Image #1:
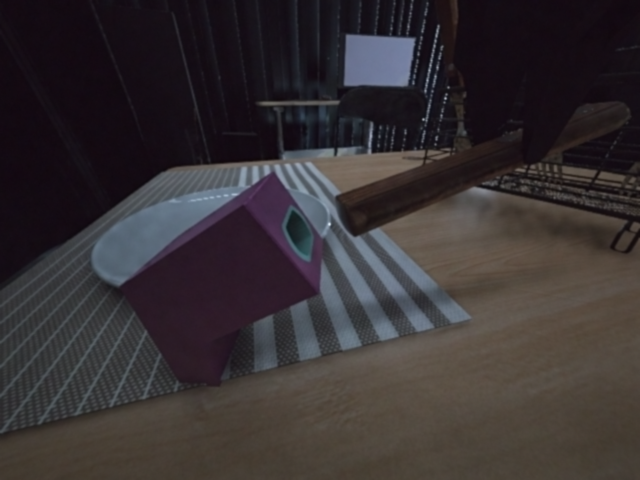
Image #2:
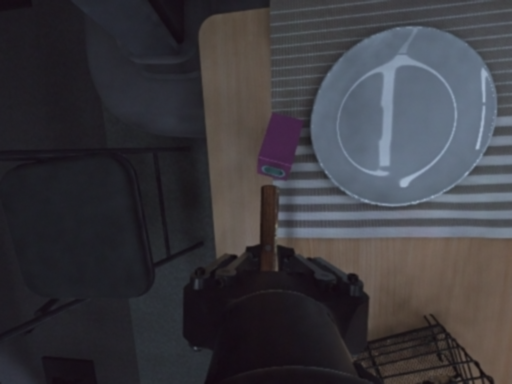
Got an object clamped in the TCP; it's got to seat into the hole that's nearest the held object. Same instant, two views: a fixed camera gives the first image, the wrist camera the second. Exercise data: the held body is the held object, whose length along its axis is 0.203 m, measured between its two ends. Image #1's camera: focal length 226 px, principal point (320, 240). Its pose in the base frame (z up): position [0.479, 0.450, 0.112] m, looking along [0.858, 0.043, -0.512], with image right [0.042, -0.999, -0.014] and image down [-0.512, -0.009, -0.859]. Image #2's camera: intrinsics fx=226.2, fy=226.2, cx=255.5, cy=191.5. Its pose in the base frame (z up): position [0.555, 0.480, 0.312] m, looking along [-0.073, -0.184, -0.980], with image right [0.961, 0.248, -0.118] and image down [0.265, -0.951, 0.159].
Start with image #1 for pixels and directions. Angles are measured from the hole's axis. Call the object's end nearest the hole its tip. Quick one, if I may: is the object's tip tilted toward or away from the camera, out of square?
Toward
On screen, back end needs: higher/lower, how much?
Higher, 8°
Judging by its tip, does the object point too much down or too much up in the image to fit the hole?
up
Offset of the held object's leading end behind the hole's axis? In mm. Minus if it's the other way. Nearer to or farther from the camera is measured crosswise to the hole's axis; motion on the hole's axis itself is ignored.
2.0
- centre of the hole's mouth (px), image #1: (299, 231)
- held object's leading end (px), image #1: (339, 217)
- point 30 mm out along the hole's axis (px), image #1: (376, 189)
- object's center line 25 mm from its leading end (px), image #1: (406, 192)
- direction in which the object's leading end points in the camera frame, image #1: [-0.94, 0.35, -0.01]
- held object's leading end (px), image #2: (270, 185)
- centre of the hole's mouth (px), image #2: (273, 171)
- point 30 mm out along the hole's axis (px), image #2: (265, 197)
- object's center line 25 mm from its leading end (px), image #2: (269, 209)
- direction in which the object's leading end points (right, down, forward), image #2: [0.05, -0.99, 0.13]
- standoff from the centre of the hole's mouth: 14.7 mm
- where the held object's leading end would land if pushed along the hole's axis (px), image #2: (273, 172)
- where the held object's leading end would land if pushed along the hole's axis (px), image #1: (304, 236)
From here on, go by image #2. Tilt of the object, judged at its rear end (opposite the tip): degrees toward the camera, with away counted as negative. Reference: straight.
-14°
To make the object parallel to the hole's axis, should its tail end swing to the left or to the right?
left
